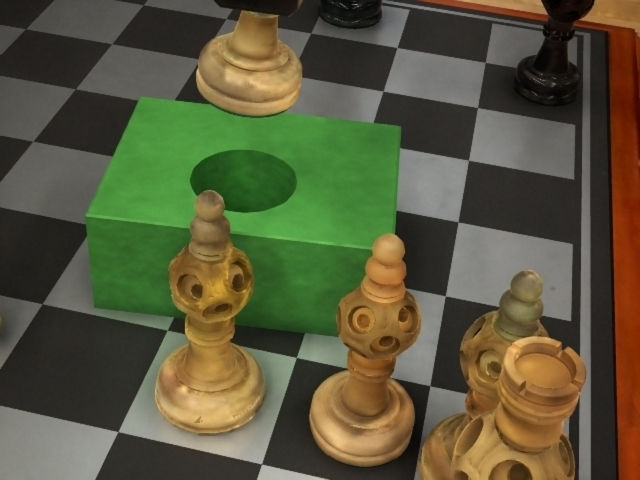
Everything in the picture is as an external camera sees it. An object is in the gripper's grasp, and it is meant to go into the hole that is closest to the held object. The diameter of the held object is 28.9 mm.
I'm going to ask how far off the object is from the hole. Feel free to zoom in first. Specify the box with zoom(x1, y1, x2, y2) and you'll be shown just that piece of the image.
zoom(50, 0, 390, 340)
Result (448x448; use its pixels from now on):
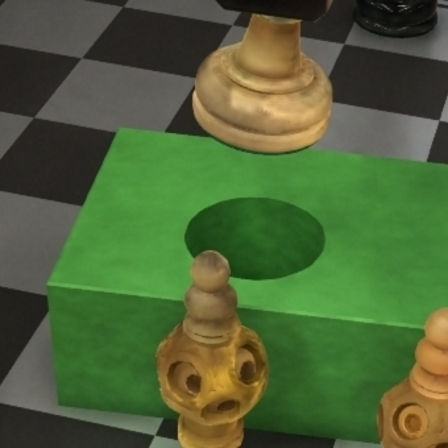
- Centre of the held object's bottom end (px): (259,117)
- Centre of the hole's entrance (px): (255,237)
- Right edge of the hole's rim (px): (326,239)
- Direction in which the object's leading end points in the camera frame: [-0.18, 0.74, 0.64]
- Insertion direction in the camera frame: [-0.07, 0.77, 0.63]
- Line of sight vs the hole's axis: 54.0 degrees
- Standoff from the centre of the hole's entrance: 30.7 mm
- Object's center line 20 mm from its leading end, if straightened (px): (261,31)
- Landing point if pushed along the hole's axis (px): (256,235)
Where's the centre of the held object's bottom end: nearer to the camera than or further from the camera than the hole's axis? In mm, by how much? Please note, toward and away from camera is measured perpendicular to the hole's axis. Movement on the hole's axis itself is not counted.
Further, 0.5 mm
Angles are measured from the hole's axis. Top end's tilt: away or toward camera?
toward
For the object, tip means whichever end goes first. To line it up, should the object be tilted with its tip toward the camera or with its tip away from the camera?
Tilt it 1.7° with its tip toward the camera.
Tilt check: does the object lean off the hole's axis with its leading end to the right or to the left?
Left
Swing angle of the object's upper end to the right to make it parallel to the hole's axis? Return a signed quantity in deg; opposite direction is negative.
-6.2
